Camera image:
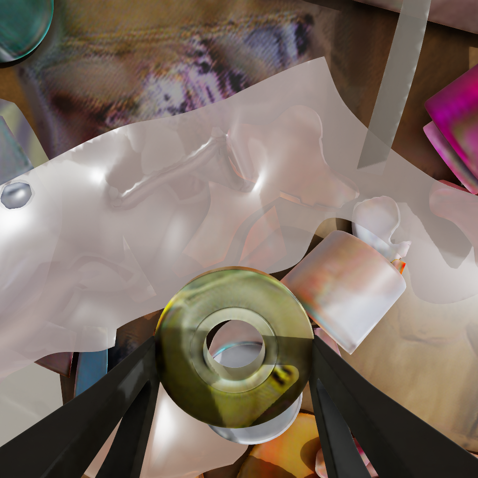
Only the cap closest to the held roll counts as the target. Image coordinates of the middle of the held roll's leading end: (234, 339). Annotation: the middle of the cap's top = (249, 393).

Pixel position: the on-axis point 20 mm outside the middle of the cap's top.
(251, 430)

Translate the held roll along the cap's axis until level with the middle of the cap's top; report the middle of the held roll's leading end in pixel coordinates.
(234, 335)

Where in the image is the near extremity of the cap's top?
(248, 340)

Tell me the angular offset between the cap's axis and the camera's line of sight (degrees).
32°

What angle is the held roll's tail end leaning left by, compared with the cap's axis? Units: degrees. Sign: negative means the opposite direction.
0

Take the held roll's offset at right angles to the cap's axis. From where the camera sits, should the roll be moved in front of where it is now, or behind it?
behind

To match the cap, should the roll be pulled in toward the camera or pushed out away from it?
Pushed out

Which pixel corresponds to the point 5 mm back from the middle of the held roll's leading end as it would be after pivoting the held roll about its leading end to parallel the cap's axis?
(234, 344)

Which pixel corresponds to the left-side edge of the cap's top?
(195, 394)

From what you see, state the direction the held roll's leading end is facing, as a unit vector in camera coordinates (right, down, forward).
[0.00, -0.04, 1.00]

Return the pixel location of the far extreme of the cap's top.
(249, 445)

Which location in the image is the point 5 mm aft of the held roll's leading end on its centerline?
(234, 344)
